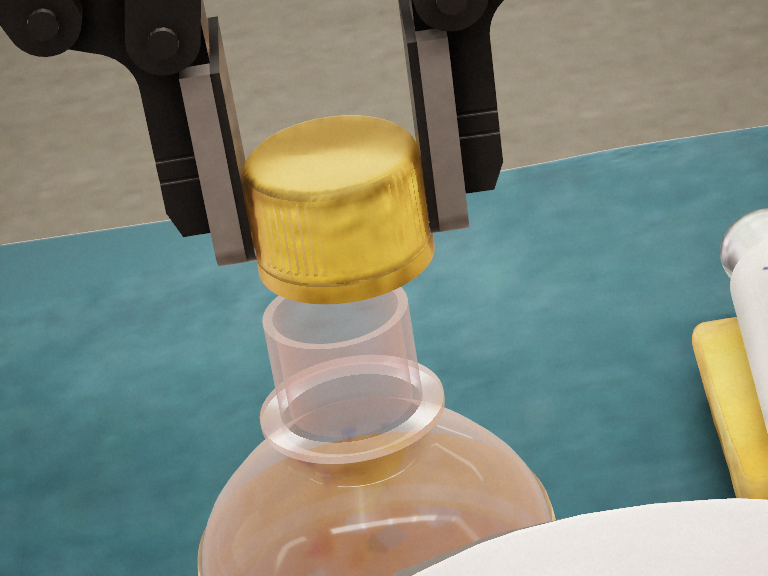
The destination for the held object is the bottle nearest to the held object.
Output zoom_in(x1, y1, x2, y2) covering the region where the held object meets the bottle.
zoom_in(220, 80, 540, 400)
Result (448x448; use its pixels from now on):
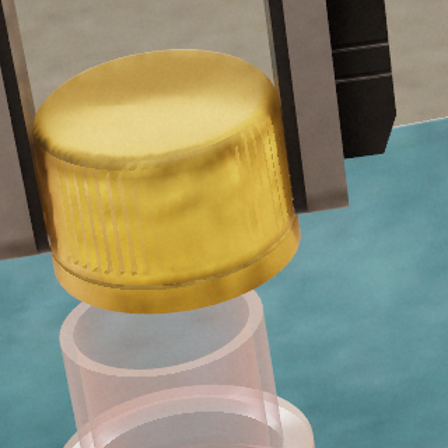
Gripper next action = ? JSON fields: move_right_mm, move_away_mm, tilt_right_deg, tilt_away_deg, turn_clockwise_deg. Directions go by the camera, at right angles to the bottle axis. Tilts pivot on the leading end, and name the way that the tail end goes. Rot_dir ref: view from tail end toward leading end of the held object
{"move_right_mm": -3.4, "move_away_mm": -4.6, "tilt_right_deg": 0, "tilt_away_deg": 1, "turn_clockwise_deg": 0}
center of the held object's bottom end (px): [177, 247]
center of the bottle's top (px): [161, 321]
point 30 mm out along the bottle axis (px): [125, 104]
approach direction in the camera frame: [0.13, 0.86, 0.49]
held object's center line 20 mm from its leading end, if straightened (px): [153, 102]
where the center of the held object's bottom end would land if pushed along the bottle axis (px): [185, 299]
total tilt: 1.3°
